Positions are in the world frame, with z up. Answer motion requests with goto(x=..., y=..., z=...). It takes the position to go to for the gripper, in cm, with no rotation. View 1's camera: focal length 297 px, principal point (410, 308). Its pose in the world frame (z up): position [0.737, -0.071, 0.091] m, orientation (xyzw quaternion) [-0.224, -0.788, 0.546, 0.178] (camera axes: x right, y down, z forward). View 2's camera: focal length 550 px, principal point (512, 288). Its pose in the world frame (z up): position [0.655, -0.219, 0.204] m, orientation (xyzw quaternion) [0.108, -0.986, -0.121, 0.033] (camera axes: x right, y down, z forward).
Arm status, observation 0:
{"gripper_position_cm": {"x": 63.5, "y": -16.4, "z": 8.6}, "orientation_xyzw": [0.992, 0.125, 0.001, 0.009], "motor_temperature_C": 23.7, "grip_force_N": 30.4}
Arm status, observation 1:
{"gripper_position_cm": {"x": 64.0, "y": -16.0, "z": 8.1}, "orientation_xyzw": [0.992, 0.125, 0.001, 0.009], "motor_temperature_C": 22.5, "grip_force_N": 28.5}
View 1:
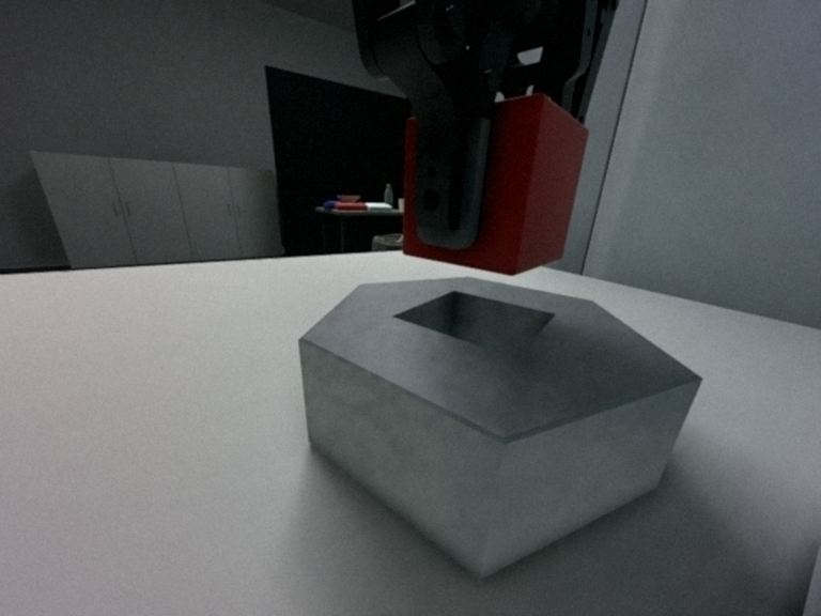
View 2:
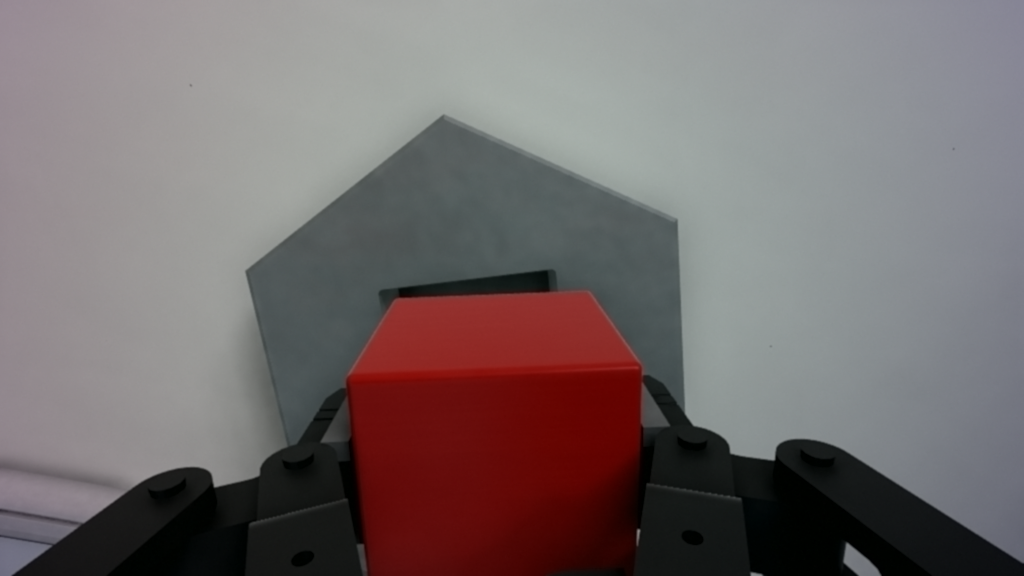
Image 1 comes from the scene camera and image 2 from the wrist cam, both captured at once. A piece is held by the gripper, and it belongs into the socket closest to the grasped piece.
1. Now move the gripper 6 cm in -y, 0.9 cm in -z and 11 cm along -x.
goto(x=53.0, y=-22.0, z=7.2)
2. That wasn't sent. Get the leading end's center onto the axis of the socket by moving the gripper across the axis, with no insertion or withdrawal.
goto(x=64.4, y=-15.5, z=8.1)
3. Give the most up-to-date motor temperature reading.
22.5 C
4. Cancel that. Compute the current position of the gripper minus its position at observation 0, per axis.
{"x": 0.5, "y": 0.4, "z": -0.5}
